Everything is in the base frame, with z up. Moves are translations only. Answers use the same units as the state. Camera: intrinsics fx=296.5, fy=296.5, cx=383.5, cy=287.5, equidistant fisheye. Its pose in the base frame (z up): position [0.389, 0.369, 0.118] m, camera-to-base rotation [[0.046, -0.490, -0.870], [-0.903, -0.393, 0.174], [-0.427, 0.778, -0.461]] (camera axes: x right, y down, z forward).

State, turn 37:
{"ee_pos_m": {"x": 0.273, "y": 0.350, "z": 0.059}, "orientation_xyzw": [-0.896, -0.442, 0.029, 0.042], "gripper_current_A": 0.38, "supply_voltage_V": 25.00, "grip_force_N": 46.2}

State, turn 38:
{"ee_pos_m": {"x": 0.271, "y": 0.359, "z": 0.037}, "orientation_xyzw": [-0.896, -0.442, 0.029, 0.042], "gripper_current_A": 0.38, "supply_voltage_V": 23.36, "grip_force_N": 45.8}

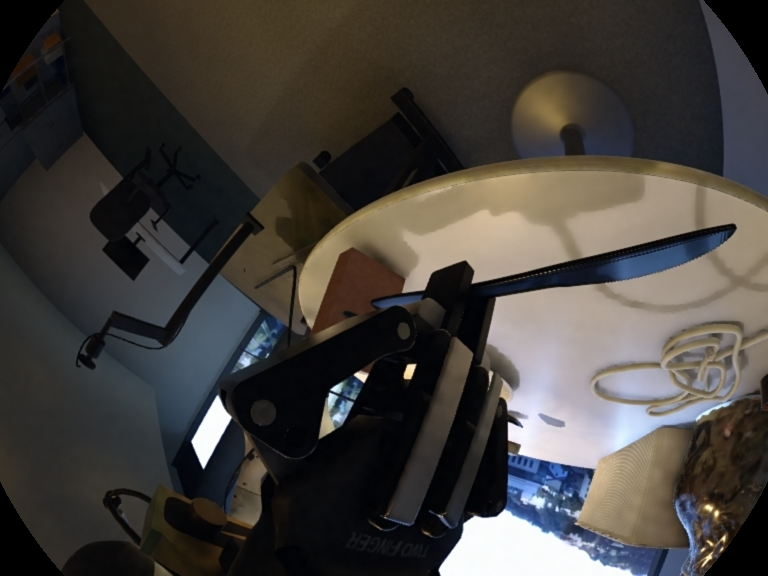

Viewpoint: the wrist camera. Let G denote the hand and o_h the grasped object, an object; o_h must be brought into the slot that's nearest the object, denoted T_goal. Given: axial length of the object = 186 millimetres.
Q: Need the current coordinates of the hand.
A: {"x": 0.271, "y": 0.359, "z": 0.037}

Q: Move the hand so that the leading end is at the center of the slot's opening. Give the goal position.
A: {"x": 0.252, "y": 0.371, "z": 0.043}

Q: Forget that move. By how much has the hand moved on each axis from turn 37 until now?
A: {"x": -0.002, "y": 0.009, "z": -0.022}
